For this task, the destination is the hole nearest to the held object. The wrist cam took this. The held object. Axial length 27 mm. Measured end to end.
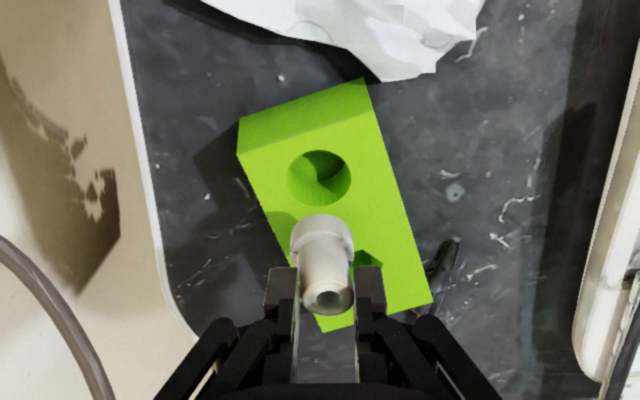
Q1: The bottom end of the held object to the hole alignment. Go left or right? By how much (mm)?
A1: 1.0 mm right
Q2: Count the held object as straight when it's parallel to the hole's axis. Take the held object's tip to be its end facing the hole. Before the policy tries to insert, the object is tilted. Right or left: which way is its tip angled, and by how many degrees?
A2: Right, 4 degrees
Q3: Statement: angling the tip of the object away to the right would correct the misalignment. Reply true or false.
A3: false
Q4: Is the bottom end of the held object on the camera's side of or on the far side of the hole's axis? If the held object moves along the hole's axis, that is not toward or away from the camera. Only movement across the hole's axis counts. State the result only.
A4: far side
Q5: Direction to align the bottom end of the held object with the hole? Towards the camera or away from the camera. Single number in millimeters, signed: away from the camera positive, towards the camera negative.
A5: -9.2
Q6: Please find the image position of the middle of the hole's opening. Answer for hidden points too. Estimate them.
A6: [318, 179]
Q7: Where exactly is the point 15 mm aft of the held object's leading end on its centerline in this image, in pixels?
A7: [321, 269]
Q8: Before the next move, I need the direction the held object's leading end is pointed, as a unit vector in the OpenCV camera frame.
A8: [0.01, -0.58, 0.81]
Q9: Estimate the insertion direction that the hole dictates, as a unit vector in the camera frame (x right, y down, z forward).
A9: [-0.06, -0.57, 0.82]
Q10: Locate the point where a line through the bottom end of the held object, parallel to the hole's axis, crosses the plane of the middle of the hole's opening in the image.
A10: [317, 201]
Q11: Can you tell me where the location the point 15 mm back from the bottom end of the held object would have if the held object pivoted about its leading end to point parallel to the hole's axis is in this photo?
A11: [324, 268]
